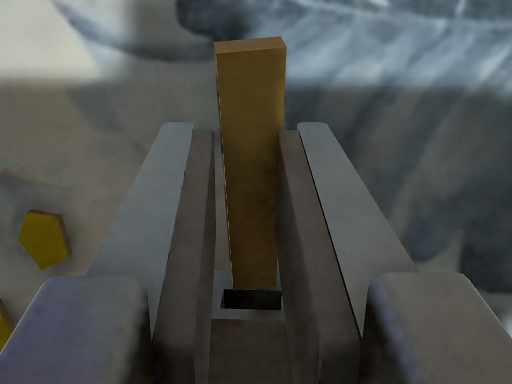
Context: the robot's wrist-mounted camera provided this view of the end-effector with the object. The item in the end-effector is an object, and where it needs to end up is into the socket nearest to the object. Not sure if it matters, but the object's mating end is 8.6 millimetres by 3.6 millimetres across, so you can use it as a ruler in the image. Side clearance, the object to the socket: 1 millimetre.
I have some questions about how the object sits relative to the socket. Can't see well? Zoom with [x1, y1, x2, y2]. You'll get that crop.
[120, 80, 390, 350]
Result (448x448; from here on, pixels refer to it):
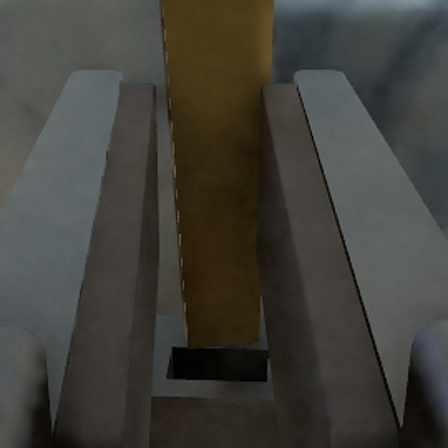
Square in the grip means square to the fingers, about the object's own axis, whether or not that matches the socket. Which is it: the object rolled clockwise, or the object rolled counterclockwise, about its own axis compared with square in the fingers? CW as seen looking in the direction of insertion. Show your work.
Across its leading end, its midline runs from [185, 339] to [256, 329]
Square in the fingers, that would run from [185, 335] to [256, 333]
So it's rolled about 8° counterclockwise
Answer: counterclockwise
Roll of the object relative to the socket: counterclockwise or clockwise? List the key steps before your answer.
Across its leading end, its midline runs from [185, 339] to [256, 329]
Matched to the socket, that would run from [185, 332] to [256, 336]
So it's rolled about 14° counterclockwise
Answer: counterclockwise
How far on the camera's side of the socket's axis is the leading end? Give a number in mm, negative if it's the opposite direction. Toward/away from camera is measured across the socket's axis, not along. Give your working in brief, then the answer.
Leading end at [221, 334], socket at [218, 364]
Gap along the axis ≈ 0.6 mm
Pushed straight in, it lands at [221, 339]
Its miss has a component of 24.7 px farther from the camera
Scale that way ≈ 5.65 px/mm
Offset = 24.7 / 5.65 = 4.4 mm
Answer: -4.4
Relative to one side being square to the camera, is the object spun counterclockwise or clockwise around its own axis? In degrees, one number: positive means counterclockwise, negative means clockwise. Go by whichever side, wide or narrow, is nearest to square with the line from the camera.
+9
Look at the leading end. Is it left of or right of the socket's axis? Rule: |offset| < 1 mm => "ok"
ok
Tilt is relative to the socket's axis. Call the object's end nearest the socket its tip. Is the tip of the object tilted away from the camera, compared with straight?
Yes
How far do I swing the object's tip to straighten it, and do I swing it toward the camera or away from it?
11°, toward the camera
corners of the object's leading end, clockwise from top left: [183, 327], [252, 318], [259, 341], [188, 351]
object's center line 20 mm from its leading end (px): [219, 193]
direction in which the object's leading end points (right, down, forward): [0.01, 0.78, 0.62]
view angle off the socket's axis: 52 degrees
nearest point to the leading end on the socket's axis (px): [217, 359]
